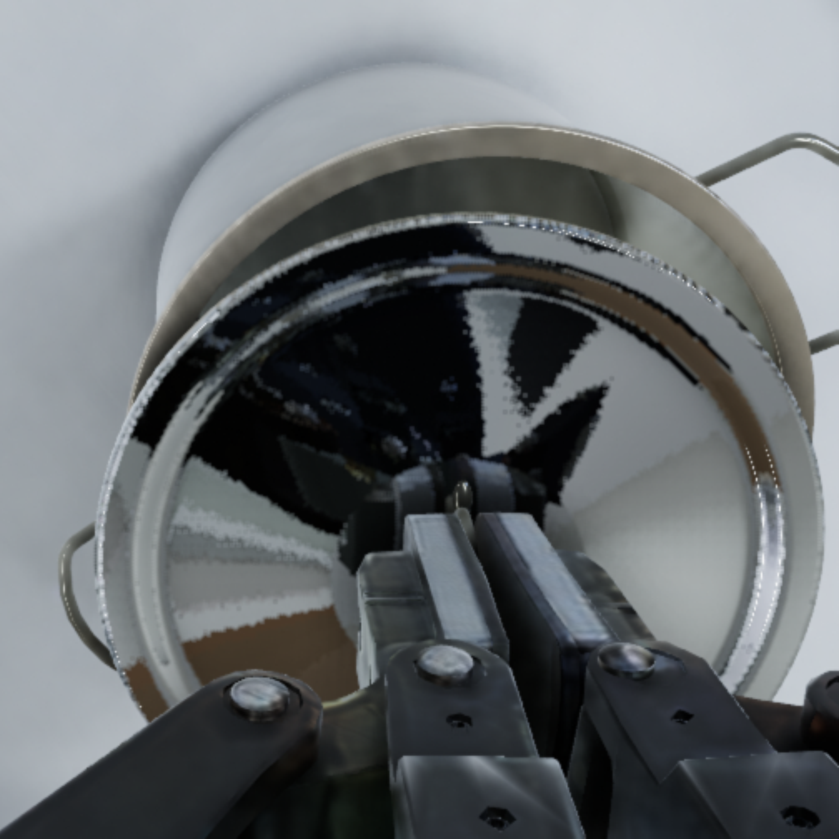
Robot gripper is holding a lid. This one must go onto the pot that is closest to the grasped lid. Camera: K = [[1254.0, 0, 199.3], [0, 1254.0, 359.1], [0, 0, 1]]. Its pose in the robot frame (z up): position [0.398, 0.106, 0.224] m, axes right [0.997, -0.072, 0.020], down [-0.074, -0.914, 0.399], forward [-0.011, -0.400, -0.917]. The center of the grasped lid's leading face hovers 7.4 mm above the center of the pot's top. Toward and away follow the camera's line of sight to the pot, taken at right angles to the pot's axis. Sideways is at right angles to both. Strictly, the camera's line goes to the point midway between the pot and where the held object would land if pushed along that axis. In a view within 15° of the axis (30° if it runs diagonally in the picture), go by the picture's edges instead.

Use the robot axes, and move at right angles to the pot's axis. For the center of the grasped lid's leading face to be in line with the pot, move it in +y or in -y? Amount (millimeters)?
+y, 11.6 mm
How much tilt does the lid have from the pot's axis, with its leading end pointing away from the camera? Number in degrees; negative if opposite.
7
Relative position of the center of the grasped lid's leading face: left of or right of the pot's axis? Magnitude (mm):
left, 7.3 mm
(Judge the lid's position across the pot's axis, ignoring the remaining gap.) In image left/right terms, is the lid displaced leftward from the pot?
Yes
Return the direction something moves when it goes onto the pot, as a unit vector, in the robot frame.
[0.00, 0.00, -1.00]
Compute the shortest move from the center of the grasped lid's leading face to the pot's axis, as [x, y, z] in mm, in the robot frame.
[3.6, 11.6, 0.0]
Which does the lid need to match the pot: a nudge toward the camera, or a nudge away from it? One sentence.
It needs a nudge toward the camera.
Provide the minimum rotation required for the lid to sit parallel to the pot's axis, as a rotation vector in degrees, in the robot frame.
[6, 2, 0]
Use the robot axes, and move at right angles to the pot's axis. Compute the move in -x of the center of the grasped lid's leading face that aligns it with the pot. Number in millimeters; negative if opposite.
-3.6
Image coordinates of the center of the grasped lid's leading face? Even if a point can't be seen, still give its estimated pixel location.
[452, 563]
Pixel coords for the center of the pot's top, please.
[468, 463]
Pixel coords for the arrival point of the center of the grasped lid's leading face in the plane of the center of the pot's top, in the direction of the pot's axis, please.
[442, 535]
